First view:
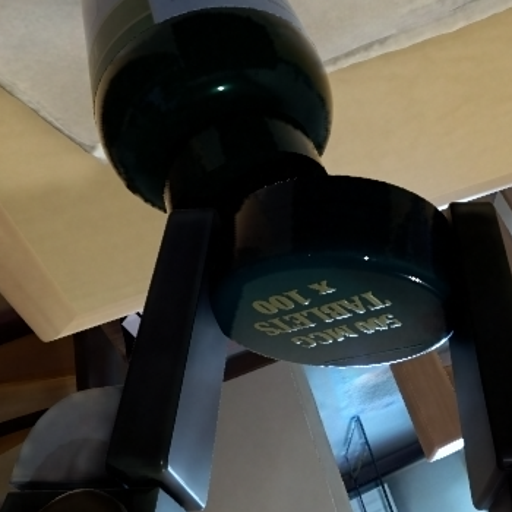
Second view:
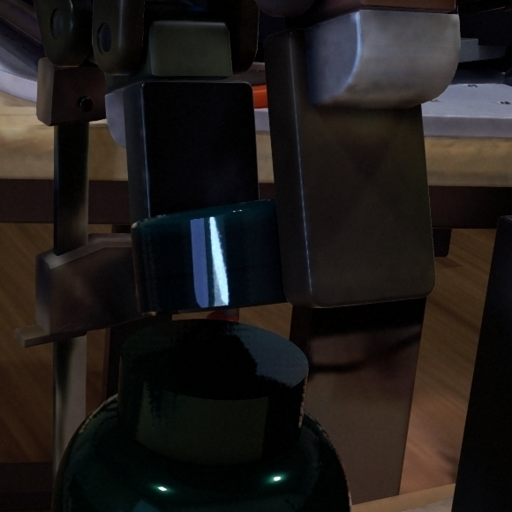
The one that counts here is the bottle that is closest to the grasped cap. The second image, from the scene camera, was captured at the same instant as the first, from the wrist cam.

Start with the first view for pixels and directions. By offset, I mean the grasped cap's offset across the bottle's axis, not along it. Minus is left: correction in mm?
-11.3 mm
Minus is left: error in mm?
11.3 mm
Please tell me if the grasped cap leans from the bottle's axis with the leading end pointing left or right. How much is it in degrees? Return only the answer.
23° right
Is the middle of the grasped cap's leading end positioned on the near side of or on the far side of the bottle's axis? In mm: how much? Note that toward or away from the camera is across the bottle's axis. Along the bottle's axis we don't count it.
0.6 mm to the near side
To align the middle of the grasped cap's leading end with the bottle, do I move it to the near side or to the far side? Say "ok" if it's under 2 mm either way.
ok
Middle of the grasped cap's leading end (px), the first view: [337, 244]
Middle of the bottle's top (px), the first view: [254, 209]
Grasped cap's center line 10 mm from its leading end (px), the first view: [335, 299]
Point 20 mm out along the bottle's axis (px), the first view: [287, 303]
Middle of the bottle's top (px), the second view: [214, 356]
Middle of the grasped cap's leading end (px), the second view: [269, 299]
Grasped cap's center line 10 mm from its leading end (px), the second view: [261, 233]
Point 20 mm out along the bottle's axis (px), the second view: [224, 239]
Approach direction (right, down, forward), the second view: [-0.08, 0.95, 0.29]
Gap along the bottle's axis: 14.1 mm
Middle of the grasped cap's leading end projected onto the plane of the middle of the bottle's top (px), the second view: [261, 383]
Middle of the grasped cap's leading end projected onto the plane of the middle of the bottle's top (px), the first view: [309, 184]
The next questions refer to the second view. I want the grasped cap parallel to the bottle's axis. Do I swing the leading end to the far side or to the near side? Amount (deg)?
20° to the far side
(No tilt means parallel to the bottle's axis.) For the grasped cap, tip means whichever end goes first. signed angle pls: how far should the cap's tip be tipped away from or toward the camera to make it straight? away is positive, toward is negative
+20°
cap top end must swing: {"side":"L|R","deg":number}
{"side":"R","deg":12}
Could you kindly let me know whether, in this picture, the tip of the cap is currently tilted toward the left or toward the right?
The tip is tilted toward the right.
